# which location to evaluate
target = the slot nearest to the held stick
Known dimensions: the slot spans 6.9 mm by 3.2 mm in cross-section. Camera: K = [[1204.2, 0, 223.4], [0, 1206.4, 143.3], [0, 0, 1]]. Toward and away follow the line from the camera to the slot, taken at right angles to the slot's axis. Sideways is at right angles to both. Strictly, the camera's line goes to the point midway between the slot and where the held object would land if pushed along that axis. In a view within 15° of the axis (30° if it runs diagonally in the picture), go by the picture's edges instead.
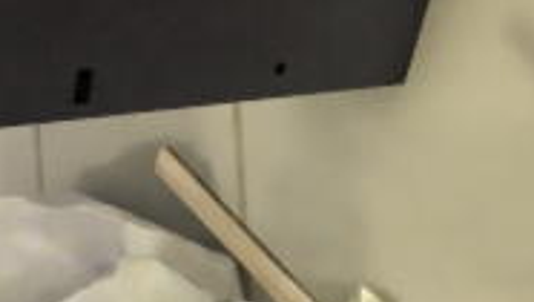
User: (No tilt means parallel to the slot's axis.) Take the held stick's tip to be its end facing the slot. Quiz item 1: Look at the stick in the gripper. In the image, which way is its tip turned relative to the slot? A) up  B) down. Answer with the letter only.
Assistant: A
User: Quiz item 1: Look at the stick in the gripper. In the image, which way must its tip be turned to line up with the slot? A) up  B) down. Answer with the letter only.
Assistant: B
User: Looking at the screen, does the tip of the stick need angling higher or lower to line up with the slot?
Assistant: Lower
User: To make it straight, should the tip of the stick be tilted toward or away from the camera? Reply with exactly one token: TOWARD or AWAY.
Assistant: AWAY
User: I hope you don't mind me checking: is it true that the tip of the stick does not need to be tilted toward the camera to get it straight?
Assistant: Yes
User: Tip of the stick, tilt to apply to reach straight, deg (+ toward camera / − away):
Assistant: -20.0°
